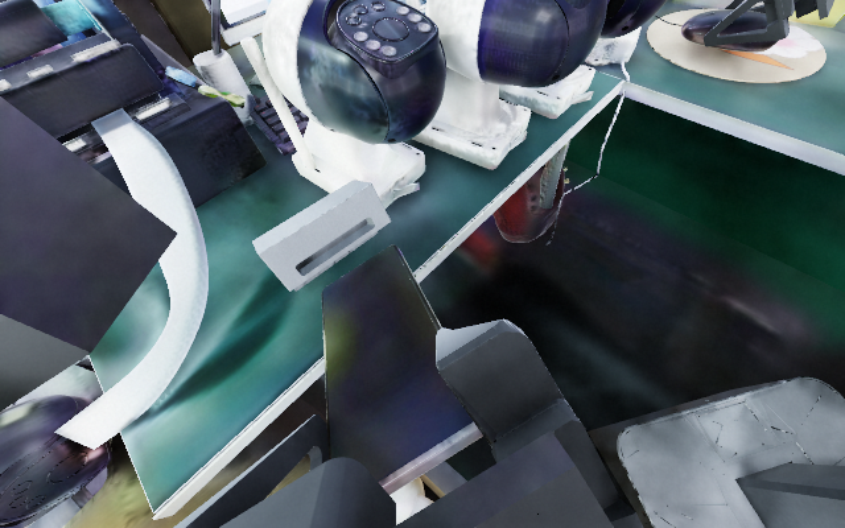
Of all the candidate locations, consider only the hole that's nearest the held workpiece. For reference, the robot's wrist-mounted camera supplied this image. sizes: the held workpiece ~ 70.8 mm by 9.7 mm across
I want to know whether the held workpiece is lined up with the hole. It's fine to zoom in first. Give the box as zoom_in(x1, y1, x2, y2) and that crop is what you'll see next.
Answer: zoom_in(240, 88, 680, 528)
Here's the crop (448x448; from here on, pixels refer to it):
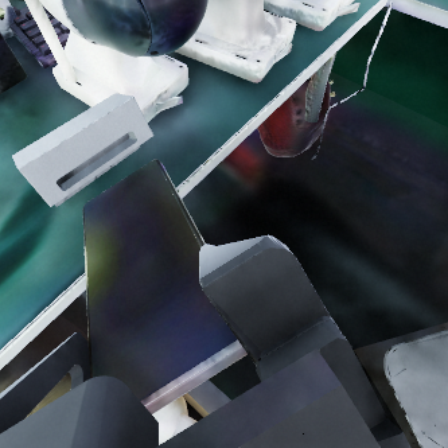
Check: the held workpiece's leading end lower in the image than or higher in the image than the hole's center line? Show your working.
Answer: Leading end at (122, 184), hole at (98, 160)
Gap along the axis ≈ 16.1 mm
Pushed straight in, it lands at (115, 178)
Its miss has a component of 21.3 px toward the bottom of the picture
Scale that way ≈ 1.17 px/mm
Offset = 21.3 / 1.17 = 18.2 mm
Final answer: Lower
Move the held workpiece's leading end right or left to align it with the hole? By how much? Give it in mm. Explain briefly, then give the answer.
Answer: Leading end at (122, 184), hole at (98, 160)
Gap along the axis ≈ 16.1 mm
Pushed straight in, it lands at (115, 178)
Its miss has a component of 14.4 px right
Scale that way ≈ 1.21 px/mm
Offset = 14.4 / 1.21 = 11.9 mm
Final answer: 11.9 mm left
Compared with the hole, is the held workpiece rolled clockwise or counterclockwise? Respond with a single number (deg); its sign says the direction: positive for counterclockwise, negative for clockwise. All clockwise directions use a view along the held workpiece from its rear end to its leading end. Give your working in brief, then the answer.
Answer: Across its leading end, its midline runs from (87, 207) to (158, 161)
Matched to the hole, that would run from (84, 204) to (160, 165)
So it's rolled about 6° counterclockwise
Final answer: 6
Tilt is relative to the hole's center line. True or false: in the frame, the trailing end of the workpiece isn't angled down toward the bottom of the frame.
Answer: False
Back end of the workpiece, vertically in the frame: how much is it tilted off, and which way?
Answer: 10°, down
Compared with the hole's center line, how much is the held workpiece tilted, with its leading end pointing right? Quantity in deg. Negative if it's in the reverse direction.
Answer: 16
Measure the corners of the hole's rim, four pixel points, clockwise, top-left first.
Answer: (54, 181), (132, 129), (138, 140), (63, 192)
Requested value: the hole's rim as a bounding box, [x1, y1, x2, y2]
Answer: [54, 129, 138, 192]
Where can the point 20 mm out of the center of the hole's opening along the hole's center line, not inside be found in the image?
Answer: (107, 166)
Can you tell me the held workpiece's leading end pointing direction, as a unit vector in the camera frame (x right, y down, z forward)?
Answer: [-0.30, -0.48, 0.82]
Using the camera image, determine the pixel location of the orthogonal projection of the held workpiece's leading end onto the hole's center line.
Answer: (106, 165)
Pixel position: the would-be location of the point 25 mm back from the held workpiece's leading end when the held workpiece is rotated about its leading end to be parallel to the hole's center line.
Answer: (136, 194)
